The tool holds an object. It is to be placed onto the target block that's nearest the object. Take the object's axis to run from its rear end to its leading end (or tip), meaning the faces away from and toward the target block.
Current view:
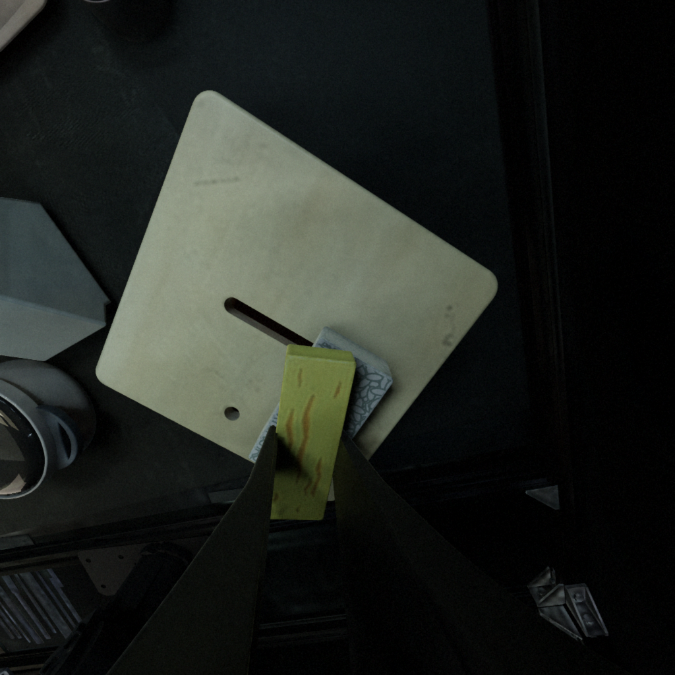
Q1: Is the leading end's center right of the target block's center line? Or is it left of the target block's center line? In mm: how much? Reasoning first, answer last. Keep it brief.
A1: Leading end at [306, 430], target block at [316, 423]
Gap along the axis ≈ 6.8 mm
Pushed straight on, it lands at [308, 421]
Its miss has a component of 7.9 px left
Scale that way ≈ 2.25 px/mm
Offset = 7.9 / 2.25 = 3.5 mm
Final answer: 3.5 mm left
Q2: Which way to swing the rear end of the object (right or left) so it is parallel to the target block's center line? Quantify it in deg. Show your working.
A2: Leading end at [306, 430]
10 mm back along its center line: [306, 446]
If it were straight, that would be at [302, 445]
The difference has a component of 4.6 px right
At about 2.57 px/mm, that's 4.6 / 2.57 = 1.8 mm
Its rear end leans asin(1.8 / 10) = 10° that way, so its leading end points left
Final answer: 10° left
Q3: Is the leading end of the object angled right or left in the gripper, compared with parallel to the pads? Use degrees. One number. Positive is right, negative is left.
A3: 3
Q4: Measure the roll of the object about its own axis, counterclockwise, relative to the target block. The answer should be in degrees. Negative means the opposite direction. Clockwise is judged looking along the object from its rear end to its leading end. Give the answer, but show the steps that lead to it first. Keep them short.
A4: Across its leading end, its midline runs from [276, 427] to [335, 432]
Matched to the target block, that would run from [279, 419] to [332, 440]
So it's rolled about 20° counterclockwise
Final answer: 20
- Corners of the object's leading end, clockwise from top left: [287, 343], [352, 351], [321, 499], [266, 497]
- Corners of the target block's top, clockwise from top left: [320, 339], [393, 381], [312, 493], [247, 460]
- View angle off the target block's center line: 33°
